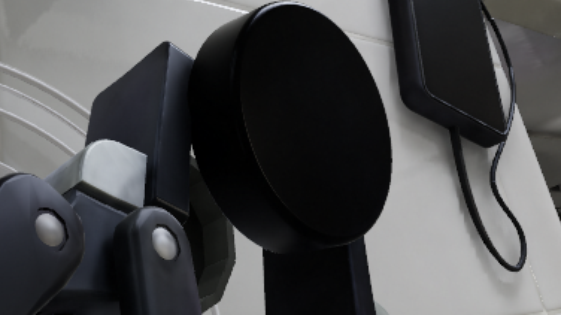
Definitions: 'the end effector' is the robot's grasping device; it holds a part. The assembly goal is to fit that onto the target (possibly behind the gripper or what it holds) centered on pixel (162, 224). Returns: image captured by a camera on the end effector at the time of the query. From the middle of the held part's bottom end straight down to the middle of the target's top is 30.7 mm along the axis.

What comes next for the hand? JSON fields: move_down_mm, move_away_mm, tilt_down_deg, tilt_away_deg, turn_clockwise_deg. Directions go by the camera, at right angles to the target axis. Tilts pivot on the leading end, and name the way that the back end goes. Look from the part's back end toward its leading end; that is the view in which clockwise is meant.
{"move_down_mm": 5.6, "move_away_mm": -8.4, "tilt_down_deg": -8, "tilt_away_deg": -1, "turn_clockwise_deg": 0}
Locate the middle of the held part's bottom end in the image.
(274, 132)
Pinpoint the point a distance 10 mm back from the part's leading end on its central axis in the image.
(314, 119)
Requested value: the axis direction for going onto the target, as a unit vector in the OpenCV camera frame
[-0.66, 0.44, 0.61]
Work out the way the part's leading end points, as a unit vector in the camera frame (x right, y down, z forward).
[-0.73, 0.31, 0.61]
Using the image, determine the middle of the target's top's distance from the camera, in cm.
16.5 cm
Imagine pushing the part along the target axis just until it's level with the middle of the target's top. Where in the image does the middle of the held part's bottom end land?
(177, 186)
